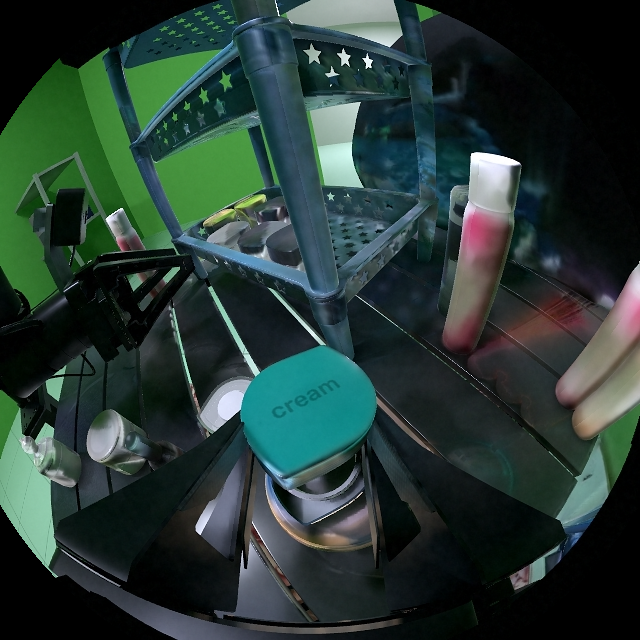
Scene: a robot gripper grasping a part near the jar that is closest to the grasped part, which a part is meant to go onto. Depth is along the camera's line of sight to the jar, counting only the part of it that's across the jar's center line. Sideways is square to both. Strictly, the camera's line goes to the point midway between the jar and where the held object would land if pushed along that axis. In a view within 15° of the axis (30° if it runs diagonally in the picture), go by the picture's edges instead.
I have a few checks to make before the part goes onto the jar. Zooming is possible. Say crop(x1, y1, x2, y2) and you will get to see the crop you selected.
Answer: crop(230, 320, 480, 570)
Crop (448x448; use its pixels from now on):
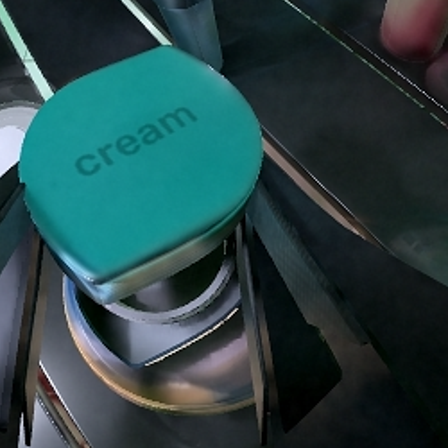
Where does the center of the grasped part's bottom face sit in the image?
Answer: (142,178)
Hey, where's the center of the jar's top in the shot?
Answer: (152,243)
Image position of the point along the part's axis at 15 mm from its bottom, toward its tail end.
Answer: (139,139)
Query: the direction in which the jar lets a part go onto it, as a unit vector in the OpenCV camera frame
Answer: [0.18, 0.69, 0.70]
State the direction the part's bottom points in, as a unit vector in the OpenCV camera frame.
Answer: [0.00, 0.81, 0.59]
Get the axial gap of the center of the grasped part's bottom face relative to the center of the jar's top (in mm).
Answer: 7 mm
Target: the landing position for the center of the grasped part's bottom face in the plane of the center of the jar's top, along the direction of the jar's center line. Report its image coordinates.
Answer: (148,189)
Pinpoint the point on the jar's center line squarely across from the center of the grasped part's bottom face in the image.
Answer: (146,236)
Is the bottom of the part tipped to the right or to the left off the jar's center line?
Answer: left
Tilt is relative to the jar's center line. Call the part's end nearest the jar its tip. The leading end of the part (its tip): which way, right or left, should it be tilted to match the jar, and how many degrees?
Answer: Right, 14°
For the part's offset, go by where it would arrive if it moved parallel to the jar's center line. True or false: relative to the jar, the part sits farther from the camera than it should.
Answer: True
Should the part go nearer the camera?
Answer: Yes
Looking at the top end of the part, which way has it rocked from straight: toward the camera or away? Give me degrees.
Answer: Away from the camera, 3°
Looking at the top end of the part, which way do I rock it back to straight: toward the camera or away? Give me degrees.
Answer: Toward the camera, 3°
